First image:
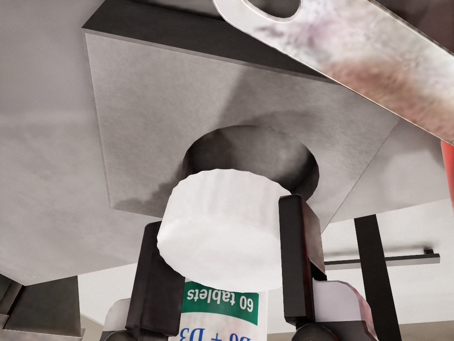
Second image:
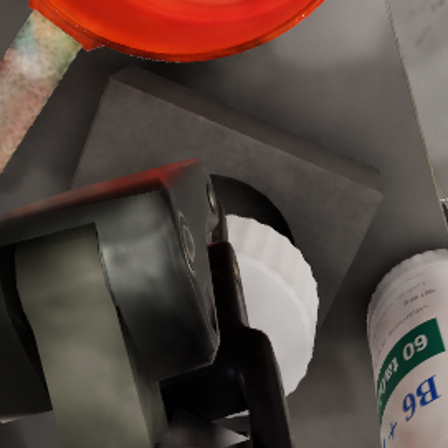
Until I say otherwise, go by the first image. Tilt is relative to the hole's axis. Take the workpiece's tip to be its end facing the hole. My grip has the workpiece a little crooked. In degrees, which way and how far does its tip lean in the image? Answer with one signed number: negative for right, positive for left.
-3°
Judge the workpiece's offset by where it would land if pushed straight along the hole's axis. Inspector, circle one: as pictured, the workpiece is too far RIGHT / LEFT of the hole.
Left
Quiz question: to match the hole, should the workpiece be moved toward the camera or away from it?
Toward it
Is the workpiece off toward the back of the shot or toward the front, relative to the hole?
Toward the back
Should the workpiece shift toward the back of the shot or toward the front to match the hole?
Toward the front
